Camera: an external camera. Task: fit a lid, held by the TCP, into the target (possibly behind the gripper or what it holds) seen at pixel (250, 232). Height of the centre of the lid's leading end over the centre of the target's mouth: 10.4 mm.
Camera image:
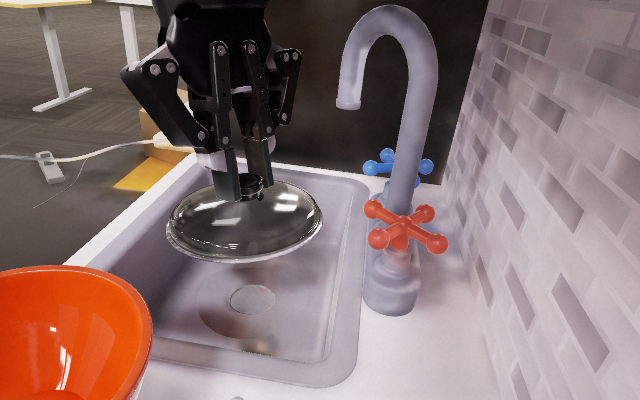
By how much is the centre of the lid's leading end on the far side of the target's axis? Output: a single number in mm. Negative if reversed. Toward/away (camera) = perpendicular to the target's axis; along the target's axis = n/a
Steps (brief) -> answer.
Lower end at (247, 221), target at (250, 232)
Gap along the axis ≈ 10.4 mm
Pushed straight in, it lands at (247, 231)
Its miss has a component of 0.9 px away from the camera
Scale that way ≈ 0.7 px/mm
Offset = 0.9 / 0.7 = 1.3 mm
Answer: 1.3
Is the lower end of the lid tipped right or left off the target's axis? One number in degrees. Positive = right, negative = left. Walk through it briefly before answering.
Lower end at (247, 221)
30 mm back along its center line: (244, 186)
If it were straight, that would be at (246, 187)
The difference has a component of 2.8 px left
At about 1.34 px/mm, that's 2.8 / 1.34 = 2.1 mm
Its tail end leans asin(2.1 / 30) = 4° that way, so its lower end points right
Answer: 4
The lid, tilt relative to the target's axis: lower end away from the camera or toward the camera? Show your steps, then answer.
If it were straight, the lid would be seen about 58° from end-on
It's seen about 62° from end-on
Its tail end leans 62 - 58 = 4° away from the camera, so its lower end points toward the camera
Answer: toward
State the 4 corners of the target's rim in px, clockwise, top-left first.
(209, 164), (356, 185), (331, 367), (59, 318)
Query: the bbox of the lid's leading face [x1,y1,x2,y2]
[166, 190, 322, 265]
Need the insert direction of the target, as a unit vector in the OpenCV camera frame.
[-0.08, 0.87, 0.49]
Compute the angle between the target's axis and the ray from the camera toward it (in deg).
56 degrees
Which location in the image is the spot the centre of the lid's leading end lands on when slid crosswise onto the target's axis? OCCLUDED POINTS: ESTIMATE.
(250, 221)
